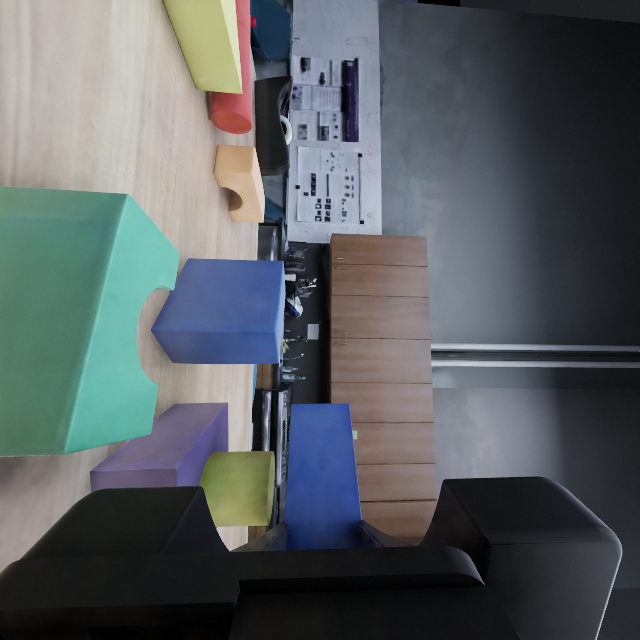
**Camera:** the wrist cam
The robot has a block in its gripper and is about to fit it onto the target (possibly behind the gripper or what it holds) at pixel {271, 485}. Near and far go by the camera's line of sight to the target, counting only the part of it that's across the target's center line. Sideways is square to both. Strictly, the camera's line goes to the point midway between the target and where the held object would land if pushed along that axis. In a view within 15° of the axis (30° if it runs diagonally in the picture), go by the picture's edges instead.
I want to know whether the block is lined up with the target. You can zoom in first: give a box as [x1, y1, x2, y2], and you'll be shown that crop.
[170, 410, 400, 640]
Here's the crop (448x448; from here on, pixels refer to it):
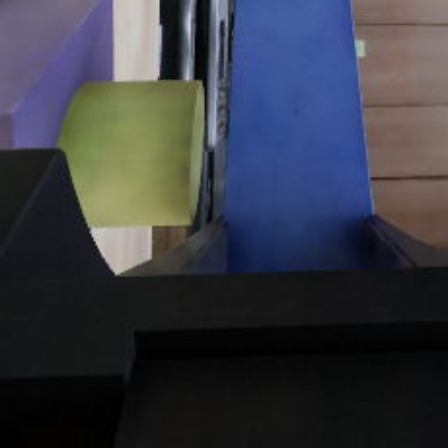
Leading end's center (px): (239, 151)
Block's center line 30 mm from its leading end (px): (332, 149)
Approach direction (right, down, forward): [-1.00, -0.01, -0.06]
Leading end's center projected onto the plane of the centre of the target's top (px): (199, 152)
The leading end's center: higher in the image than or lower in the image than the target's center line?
Lower
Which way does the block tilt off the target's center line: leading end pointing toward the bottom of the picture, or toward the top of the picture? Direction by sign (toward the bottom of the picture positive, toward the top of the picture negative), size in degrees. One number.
0.0
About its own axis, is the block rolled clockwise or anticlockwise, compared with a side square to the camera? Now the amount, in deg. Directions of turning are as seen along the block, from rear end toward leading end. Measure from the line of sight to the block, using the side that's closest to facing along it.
Clockwise, 10.9°
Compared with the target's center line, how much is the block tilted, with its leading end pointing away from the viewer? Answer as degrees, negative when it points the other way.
3.0
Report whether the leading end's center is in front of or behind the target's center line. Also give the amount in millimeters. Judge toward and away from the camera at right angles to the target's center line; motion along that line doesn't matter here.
Unclear from this view: somewhere between 15 mm in front and 10 mm behind. A closer look or another angle would help.
